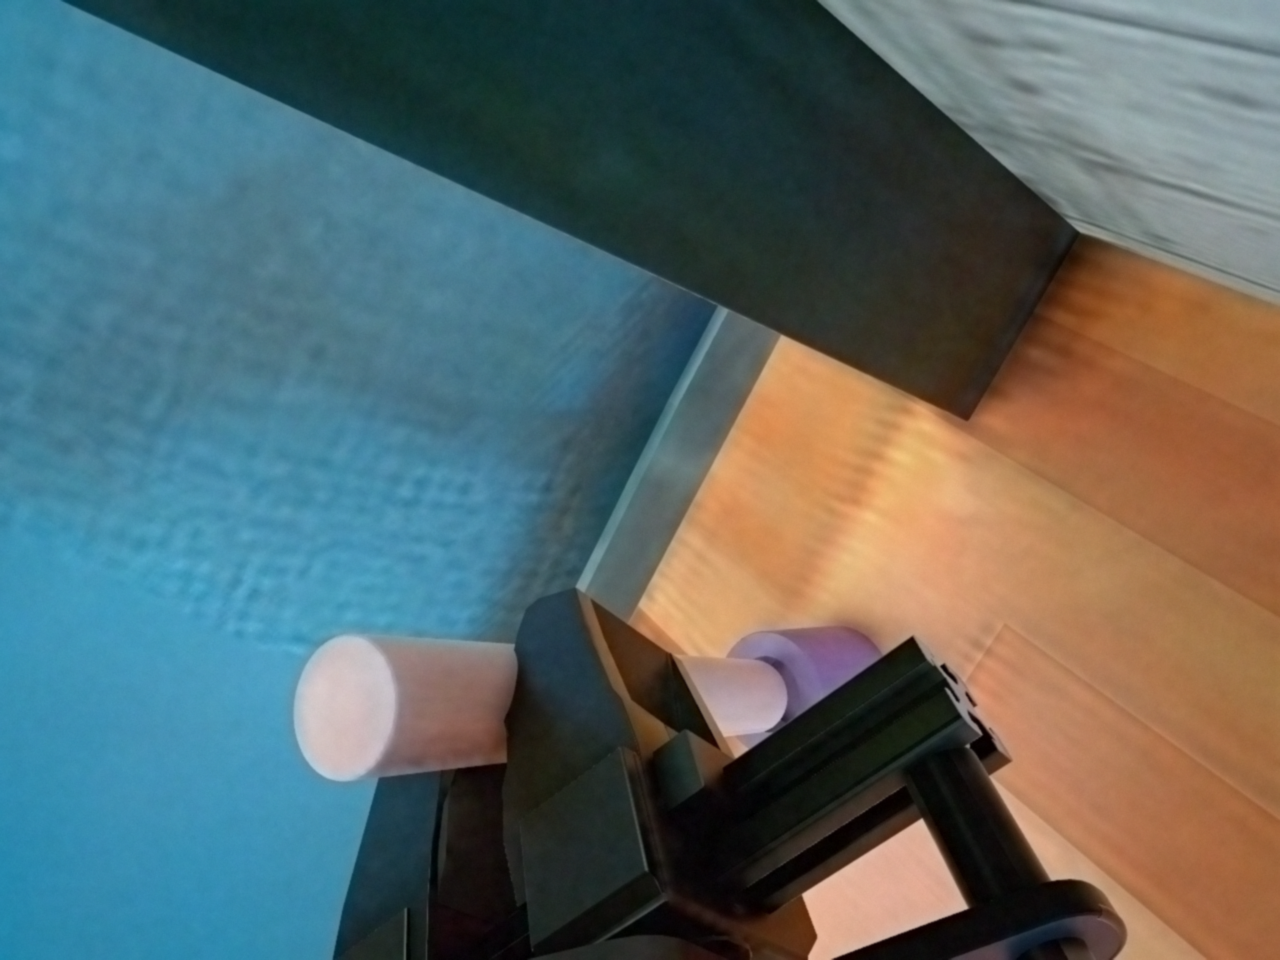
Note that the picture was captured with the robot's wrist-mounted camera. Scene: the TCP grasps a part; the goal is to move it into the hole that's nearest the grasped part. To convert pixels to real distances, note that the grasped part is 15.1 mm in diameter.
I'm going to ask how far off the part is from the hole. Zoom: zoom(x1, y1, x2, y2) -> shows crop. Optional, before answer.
zoom(630, 600, 850, 820)
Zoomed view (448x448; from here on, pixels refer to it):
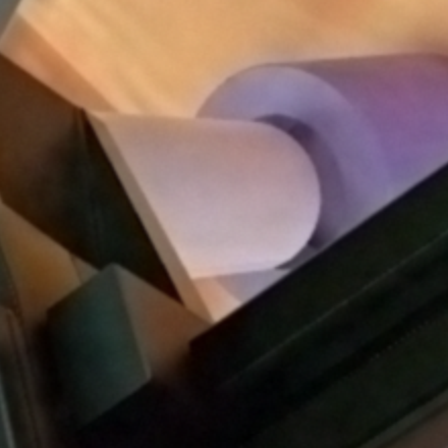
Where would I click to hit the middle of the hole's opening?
(279, 191)
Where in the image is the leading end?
(252, 195)
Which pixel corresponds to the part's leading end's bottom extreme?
(265, 269)
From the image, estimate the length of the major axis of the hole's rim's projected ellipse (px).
157
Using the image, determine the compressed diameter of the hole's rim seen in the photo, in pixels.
124
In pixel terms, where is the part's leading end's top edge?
(240, 122)
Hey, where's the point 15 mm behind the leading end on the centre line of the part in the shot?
(196, 196)
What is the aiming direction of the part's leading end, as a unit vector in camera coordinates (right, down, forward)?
[0.48, 0.19, 0.86]
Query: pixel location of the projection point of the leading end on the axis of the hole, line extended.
(250, 196)
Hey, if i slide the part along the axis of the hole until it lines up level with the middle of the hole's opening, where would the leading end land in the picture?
(281, 190)
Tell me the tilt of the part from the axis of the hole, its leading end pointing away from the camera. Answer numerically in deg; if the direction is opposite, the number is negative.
14
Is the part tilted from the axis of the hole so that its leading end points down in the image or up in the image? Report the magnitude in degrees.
3° down
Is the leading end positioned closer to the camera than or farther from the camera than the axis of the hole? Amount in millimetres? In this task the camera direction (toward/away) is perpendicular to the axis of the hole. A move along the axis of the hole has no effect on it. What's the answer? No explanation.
0.3 mm closer
